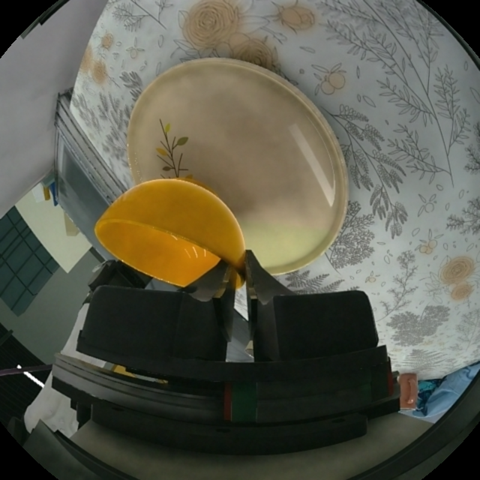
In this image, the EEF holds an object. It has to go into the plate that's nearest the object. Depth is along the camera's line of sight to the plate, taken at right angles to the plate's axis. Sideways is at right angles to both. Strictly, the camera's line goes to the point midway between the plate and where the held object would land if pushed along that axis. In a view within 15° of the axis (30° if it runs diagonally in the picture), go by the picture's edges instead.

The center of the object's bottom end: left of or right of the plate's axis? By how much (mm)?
left, 8.4 mm
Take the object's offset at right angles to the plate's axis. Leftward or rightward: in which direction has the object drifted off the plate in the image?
Leftward
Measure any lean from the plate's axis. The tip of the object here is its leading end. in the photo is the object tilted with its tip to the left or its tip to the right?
left
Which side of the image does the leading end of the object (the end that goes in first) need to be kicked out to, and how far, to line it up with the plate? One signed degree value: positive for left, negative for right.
-19°
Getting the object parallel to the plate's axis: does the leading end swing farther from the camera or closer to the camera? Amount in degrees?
farther, 2°
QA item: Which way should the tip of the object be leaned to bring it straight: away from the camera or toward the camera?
The tip should be leaned 2° away from the camera.
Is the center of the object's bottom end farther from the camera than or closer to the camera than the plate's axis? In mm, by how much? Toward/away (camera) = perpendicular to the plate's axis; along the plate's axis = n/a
farther, 10.6 mm
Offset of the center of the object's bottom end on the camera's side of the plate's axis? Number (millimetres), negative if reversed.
-10.6
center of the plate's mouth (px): (212,193)
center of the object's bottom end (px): (190,200)
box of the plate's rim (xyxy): [127, 62, 343, 273]
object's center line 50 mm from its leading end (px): (169,255)
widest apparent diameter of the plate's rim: 237 px
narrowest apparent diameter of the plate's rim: 187 px
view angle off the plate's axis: 47°
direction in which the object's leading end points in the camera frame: [0.19, -0.86, 0.47]
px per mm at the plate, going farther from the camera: 0.8
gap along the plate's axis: 13.2 mm
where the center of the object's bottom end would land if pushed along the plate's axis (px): (199,192)
